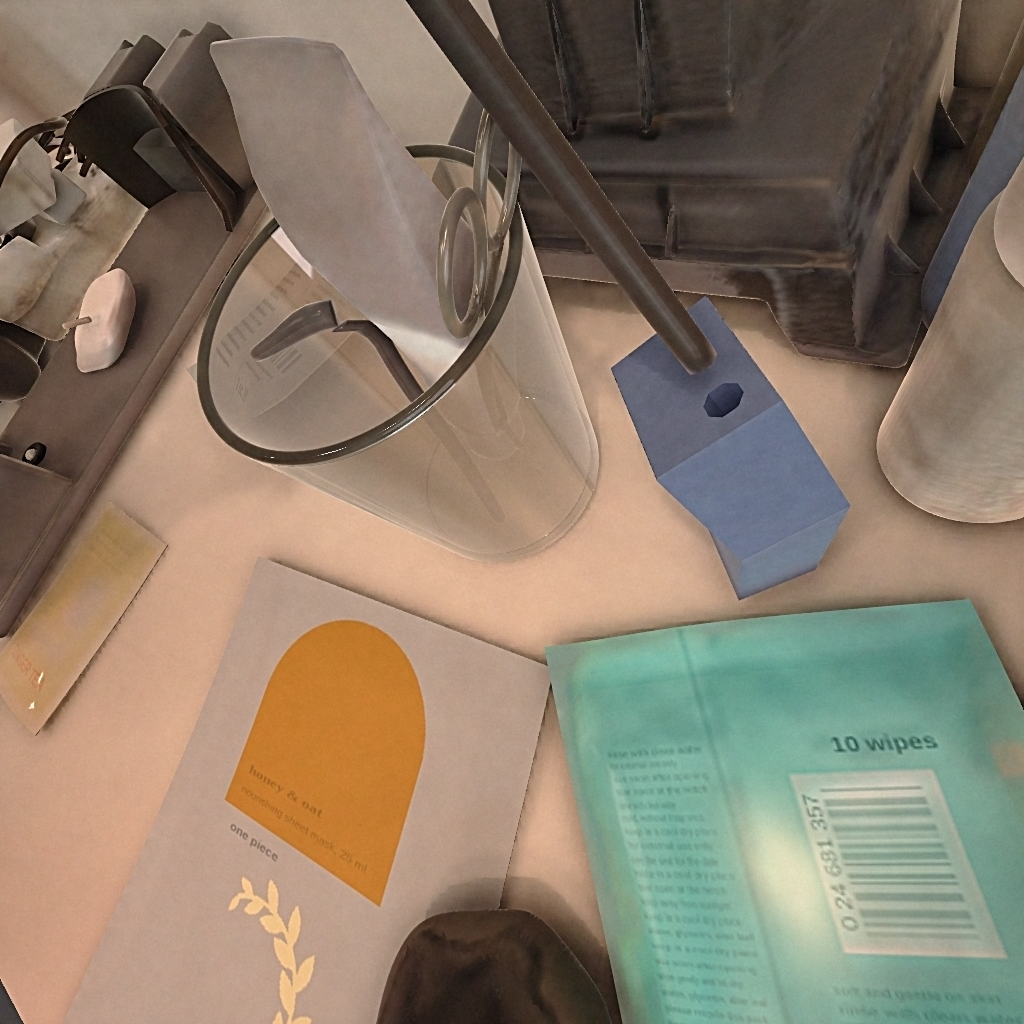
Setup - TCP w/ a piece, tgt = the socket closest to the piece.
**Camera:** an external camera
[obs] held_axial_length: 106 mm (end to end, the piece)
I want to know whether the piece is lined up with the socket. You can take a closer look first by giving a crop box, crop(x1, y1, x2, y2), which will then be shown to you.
crop(560, 210, 810, 460)
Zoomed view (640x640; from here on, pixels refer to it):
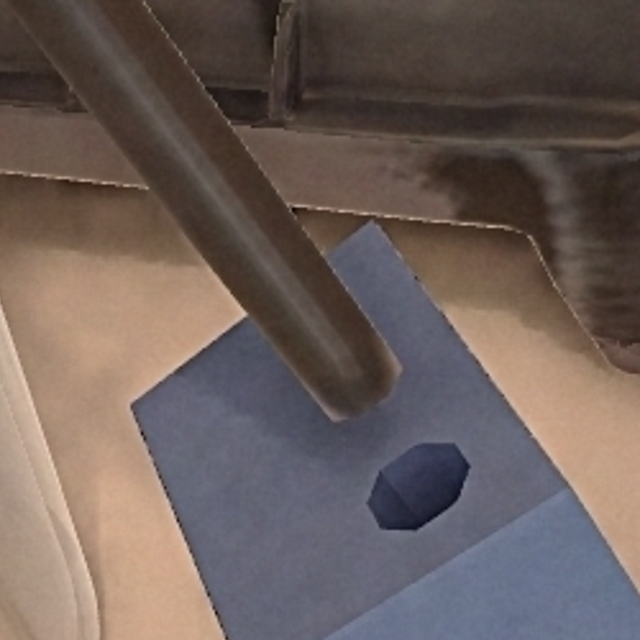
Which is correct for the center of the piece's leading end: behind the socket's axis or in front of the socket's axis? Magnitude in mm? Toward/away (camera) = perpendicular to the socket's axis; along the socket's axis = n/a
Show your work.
Leading end at (363, 389), socket at (417, 486)
Gap along the axis ≈ 8.2 mm
Pushed straight in, it lands at (420, 465)
Its miss has a component of 15.7 px away from the viewer
Scale that way ≈ 10.83 px/mm
Offset = 15.7 / 10.83 = 1.4 mm
Final answer: behind, 1.4 mm
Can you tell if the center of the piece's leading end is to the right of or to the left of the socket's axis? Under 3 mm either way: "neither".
neither
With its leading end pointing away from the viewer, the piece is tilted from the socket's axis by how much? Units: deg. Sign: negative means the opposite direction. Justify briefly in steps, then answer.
If it were straight, the piece would be seen about 49° from end-on
It's seen about 61° from end-on
Its rear end leans 61 - 49 = 12° away from the viewer, so its leading end points toward the viewer
Final answer: -12
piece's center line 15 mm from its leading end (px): (231, 200)
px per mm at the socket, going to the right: 16.8
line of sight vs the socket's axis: 45 degrees
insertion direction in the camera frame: [0.67, 0.44, 0.60]
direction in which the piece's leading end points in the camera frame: [0.67, 0.58, 0.46]
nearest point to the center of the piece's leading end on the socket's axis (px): (360, 411)
